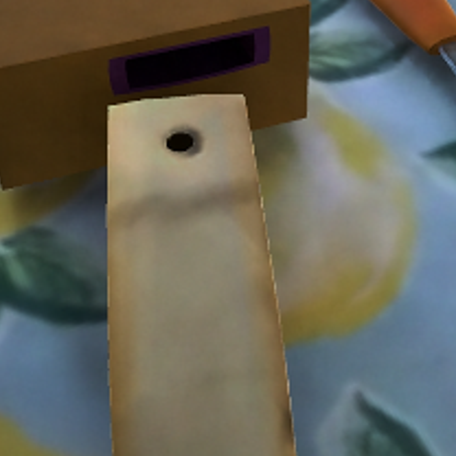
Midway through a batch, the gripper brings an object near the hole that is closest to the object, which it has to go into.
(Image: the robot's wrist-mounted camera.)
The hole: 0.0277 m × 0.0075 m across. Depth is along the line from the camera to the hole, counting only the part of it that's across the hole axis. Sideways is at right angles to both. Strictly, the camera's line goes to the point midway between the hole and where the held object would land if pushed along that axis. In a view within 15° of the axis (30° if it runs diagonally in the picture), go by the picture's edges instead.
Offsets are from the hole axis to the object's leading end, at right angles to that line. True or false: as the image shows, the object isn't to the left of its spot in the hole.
False

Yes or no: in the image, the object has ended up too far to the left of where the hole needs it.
Yes

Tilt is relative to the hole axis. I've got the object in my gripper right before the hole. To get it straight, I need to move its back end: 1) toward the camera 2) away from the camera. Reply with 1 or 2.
1

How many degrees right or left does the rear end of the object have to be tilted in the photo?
16° right.

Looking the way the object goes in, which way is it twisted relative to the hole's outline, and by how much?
Counterclockwise, 2°

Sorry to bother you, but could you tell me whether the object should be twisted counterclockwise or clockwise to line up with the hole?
Clockwise

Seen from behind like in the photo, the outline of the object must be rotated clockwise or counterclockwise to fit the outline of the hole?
clockwise
